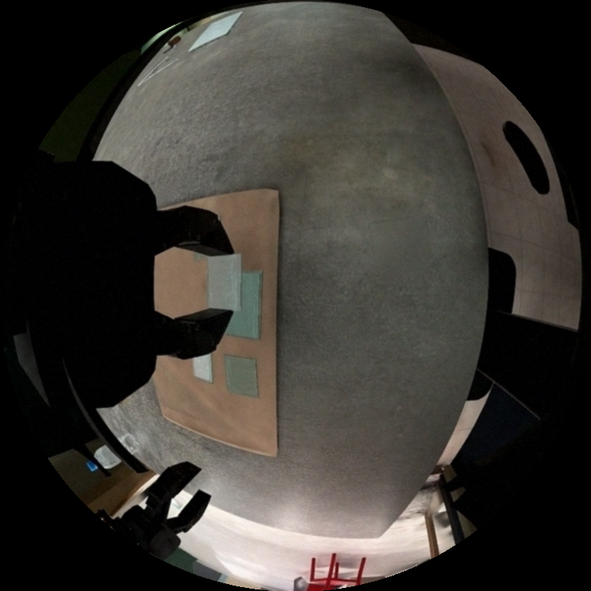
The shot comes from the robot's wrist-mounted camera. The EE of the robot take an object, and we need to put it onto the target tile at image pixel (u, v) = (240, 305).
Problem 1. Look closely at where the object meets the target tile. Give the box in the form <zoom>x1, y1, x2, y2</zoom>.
<zoom>120, 170, 310, 360</zoom>
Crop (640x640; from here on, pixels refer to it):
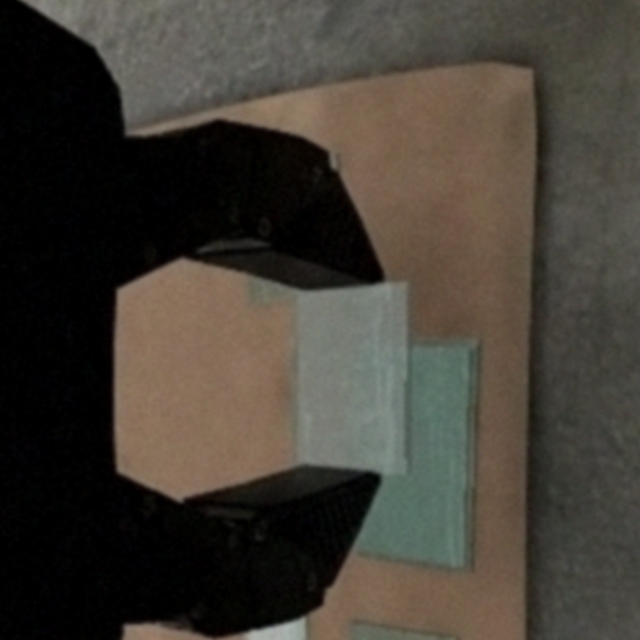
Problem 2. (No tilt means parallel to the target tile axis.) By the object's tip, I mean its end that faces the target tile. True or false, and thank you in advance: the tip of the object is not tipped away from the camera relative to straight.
True
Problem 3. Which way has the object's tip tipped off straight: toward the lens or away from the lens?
Toward the lens, by 4°.
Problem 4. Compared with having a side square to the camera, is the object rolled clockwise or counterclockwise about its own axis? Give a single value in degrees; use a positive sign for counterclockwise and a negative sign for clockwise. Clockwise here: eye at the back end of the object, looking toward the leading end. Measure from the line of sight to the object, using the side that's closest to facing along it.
-1
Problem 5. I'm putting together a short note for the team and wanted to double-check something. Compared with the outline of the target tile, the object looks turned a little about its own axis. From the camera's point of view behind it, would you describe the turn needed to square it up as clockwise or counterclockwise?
Clockwise
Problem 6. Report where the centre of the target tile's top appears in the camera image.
(404, 455)
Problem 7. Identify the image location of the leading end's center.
(350, 378)
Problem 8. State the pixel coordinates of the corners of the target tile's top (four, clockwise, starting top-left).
(351, 344), (470, 347), (464, 569), (349, 550)
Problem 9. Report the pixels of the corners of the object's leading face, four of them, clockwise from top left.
(299, 291), (413, 282), (412, 474), (298, 463)
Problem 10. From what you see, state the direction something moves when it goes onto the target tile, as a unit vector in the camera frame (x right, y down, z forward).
[0.24, -0.06, 0.97]
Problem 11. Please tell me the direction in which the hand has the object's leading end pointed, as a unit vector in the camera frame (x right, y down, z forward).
[0.31, -0.06, 0.95]
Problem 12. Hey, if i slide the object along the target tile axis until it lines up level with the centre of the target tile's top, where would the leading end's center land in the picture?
(391, 377)
